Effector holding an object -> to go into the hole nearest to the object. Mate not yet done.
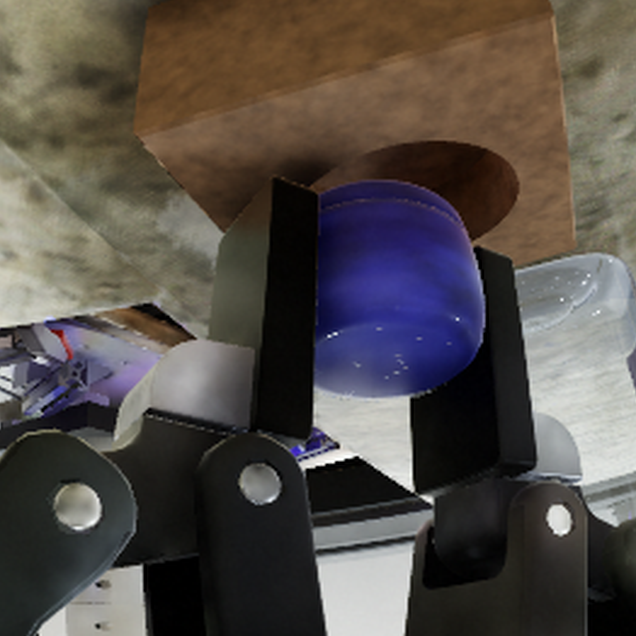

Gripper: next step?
Tilt the object's rear end 2.7° right and 9.1° to the far side, pivoting on its leading end. Move the object 6.8 mm right. Then slide it straight in.
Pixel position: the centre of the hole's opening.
(410, 208)
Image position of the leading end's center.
(372, 237)
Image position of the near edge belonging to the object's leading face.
(360, 175)
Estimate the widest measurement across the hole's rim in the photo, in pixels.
223 px
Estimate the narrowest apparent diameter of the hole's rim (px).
116 px
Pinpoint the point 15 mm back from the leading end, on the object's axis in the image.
(379, 316)
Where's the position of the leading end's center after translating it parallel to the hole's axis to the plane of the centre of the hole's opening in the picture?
(368, 214)
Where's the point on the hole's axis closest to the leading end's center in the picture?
(414, 231)
